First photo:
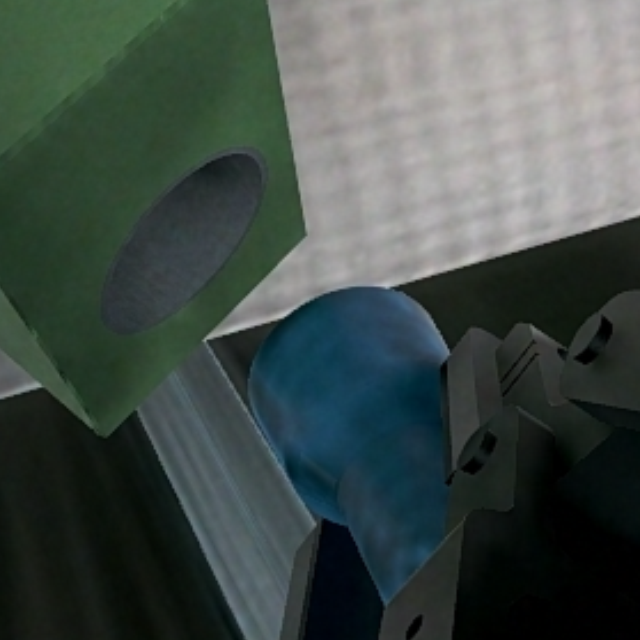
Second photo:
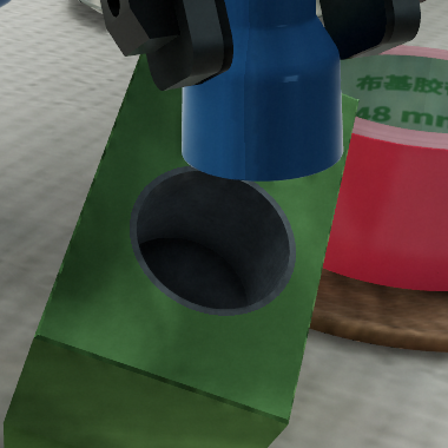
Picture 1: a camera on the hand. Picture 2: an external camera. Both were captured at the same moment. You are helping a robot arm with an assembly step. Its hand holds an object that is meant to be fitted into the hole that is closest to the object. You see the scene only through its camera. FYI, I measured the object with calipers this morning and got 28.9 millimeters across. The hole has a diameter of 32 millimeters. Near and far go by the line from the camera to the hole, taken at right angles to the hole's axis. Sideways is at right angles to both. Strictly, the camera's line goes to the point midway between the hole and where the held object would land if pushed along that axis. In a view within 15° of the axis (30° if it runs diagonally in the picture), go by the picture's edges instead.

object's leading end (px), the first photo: x=345, y=369
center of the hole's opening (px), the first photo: x=187, y=241
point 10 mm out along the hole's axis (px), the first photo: x=236, y=280
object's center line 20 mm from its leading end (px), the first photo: x=392, y=455
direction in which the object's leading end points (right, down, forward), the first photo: [-0.38, -0.52, 0.76]
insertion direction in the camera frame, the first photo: [-0.77, -0.59, 0.24]
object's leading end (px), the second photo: x=262, y=151
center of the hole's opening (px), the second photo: x=214, y=237
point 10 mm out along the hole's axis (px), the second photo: x=228, y=212
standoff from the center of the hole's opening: 0.032 m
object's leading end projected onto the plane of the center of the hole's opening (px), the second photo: x=214, y=238
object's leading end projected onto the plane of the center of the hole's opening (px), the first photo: x=187, y=242
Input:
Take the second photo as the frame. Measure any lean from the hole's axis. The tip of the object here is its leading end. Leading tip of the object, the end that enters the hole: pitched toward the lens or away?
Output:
Toward the lens
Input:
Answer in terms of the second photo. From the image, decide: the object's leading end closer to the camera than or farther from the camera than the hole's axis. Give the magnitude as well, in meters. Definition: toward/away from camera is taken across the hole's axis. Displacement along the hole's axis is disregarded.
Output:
0.000 m
